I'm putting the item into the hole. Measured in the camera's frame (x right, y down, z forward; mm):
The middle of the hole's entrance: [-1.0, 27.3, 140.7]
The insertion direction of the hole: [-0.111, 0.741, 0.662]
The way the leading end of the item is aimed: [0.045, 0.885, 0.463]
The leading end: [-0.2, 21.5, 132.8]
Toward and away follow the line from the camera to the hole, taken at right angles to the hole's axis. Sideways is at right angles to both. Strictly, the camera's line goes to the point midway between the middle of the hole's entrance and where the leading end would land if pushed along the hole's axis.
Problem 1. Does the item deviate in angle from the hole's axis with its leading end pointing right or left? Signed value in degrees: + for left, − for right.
-10.5
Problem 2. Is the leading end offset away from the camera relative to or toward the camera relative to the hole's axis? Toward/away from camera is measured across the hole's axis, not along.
toward
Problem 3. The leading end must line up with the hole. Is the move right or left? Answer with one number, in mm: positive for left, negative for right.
0.0
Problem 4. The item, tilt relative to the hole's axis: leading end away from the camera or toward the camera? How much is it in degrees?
toward, 13.0 deg
